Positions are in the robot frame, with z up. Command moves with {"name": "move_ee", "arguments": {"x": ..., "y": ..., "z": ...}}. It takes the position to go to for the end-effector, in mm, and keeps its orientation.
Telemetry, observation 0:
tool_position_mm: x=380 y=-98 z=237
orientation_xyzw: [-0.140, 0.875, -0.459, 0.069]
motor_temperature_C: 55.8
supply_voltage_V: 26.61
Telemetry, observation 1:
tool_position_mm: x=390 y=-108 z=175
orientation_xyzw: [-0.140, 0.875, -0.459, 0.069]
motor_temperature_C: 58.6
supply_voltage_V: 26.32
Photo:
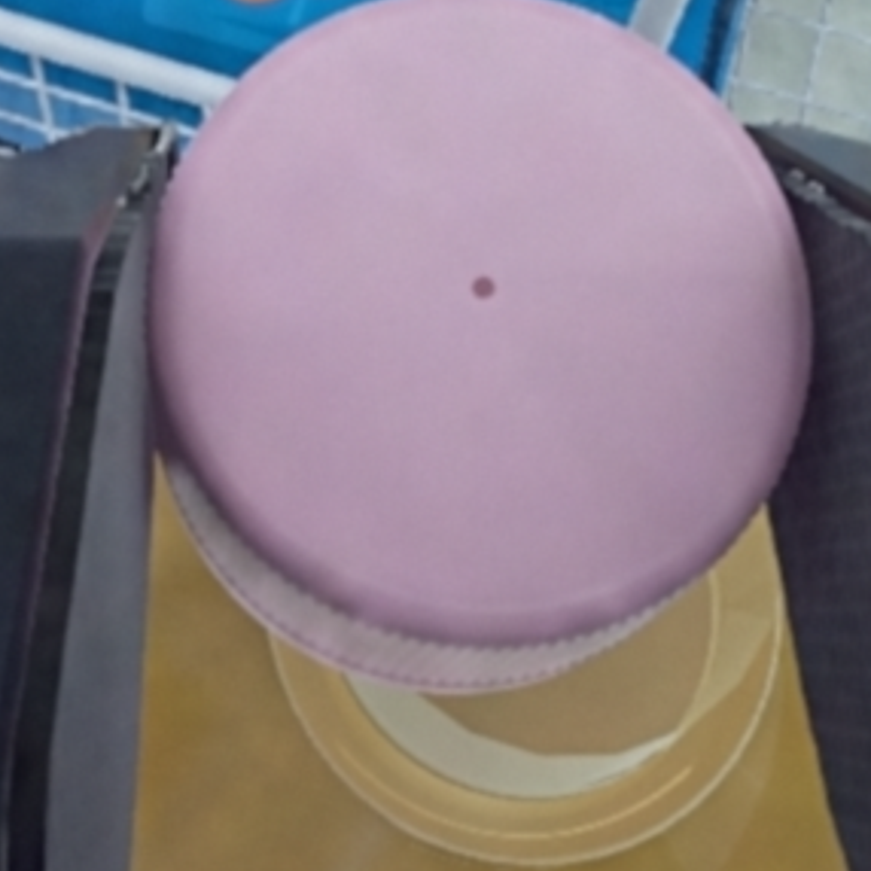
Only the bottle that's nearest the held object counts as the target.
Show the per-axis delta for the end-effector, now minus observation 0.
x=10 y=-10 z=-62
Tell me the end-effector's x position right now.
390
